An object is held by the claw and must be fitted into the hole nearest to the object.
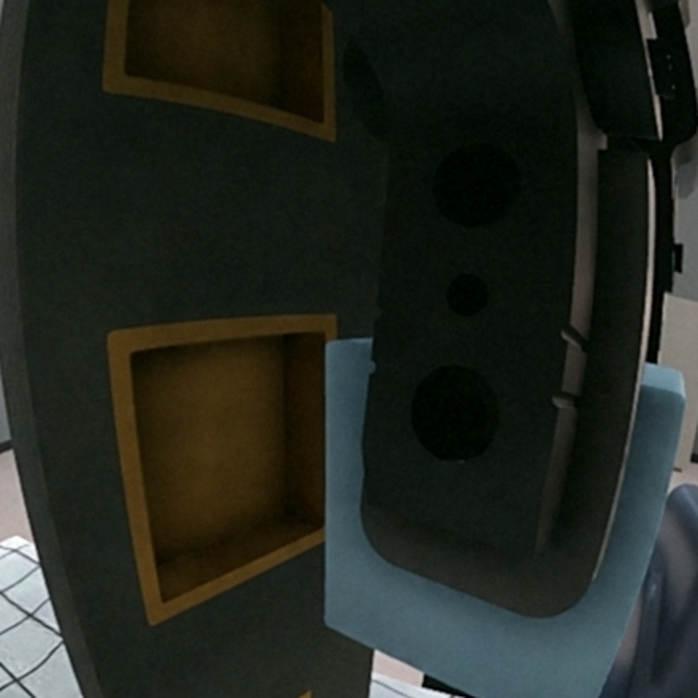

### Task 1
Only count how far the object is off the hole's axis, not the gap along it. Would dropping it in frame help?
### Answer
Yes
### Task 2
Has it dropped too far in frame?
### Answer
No
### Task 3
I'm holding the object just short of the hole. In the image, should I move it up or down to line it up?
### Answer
down
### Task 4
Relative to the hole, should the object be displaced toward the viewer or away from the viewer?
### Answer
Toward the viewer
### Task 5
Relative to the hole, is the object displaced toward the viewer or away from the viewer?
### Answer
Away from the viewer
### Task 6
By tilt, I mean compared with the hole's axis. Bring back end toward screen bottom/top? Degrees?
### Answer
Toward screen bottom, 2°
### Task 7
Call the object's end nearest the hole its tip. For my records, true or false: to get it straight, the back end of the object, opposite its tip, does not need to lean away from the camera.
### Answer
True
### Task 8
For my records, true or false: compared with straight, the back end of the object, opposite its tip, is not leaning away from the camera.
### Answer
False
